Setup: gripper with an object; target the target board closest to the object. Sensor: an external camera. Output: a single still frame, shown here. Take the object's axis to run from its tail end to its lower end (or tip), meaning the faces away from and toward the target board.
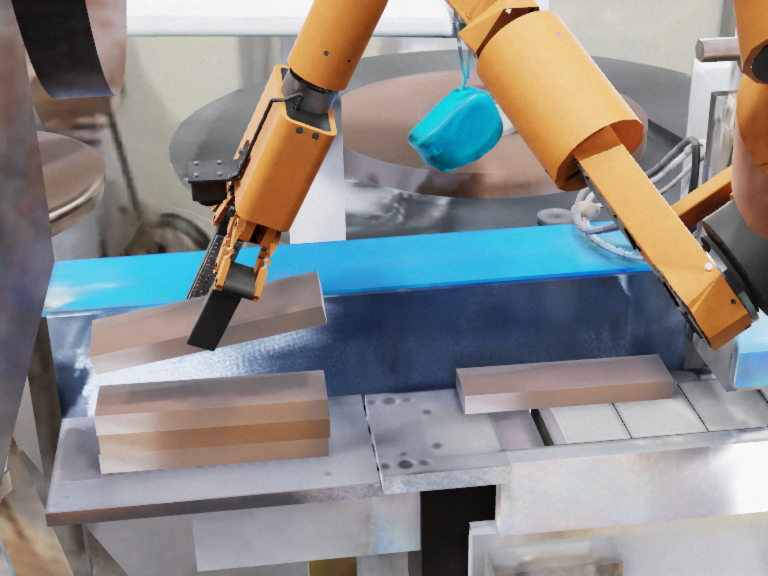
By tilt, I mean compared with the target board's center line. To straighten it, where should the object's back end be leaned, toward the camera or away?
It should be leaned away from the camera.
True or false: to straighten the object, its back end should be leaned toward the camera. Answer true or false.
false
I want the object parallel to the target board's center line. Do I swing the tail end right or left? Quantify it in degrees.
11° right
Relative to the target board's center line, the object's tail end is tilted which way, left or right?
left
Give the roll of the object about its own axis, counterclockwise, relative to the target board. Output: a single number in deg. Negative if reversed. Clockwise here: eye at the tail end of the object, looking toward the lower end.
0
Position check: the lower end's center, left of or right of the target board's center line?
right
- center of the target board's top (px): [212, 392]
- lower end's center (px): [211, 330]
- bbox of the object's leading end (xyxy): [96, 288, 327, 375]
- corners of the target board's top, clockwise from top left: [99, 385], [324, 369], [328, 399], [93, 416]
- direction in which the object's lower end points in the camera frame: [0.17, 0.79, 0.59]
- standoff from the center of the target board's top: 52 mm
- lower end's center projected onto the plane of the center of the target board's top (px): [216, 389]
